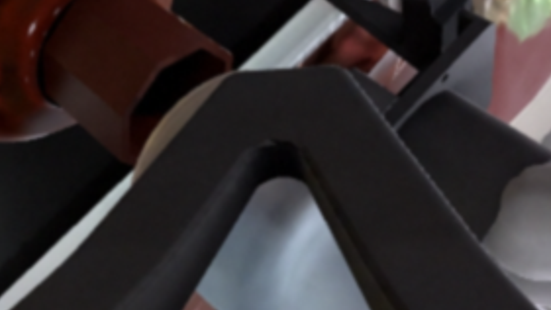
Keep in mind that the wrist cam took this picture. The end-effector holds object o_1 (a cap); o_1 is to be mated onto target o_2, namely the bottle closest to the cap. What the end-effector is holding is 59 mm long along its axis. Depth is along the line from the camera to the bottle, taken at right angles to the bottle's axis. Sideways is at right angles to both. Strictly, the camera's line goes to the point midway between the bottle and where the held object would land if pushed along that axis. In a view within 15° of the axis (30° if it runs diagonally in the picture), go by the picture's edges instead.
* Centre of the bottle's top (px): (178, 107)
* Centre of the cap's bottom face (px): (213, 161)
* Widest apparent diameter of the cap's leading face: 209 px
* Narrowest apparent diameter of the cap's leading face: 126 px
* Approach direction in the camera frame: [-0.64, -0.49, 0.59]
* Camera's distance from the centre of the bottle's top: 12.4 cm
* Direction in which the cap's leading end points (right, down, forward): [-0.57, -0.42, 0.71]
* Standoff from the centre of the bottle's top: 11 mm
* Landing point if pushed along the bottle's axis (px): (159, 117)
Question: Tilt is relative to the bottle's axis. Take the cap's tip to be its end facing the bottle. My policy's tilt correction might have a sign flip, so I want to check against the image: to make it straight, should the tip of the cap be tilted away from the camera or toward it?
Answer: The tip should be tilted toward the camera.
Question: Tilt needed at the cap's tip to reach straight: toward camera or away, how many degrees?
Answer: Toward, 9°
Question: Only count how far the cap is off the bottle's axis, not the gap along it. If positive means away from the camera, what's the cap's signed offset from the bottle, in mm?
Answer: -2 mm
